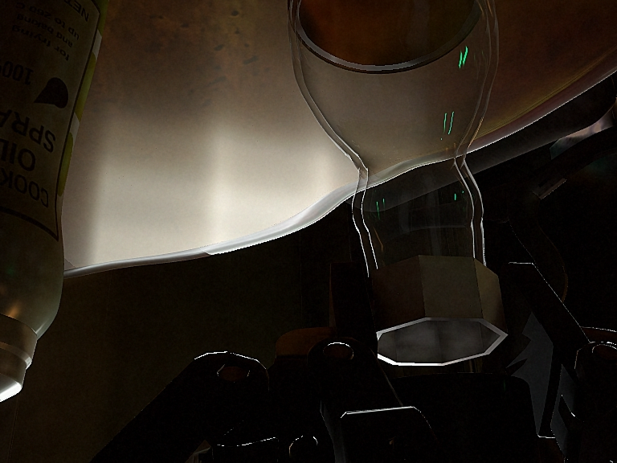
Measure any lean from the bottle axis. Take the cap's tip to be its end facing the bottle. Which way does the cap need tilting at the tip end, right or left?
Left

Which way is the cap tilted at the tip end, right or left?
Right

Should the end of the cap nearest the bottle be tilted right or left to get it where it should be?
left

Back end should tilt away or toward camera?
toward

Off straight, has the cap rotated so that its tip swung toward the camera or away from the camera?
Toward the camera

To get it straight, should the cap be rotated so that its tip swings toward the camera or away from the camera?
Away from the camera
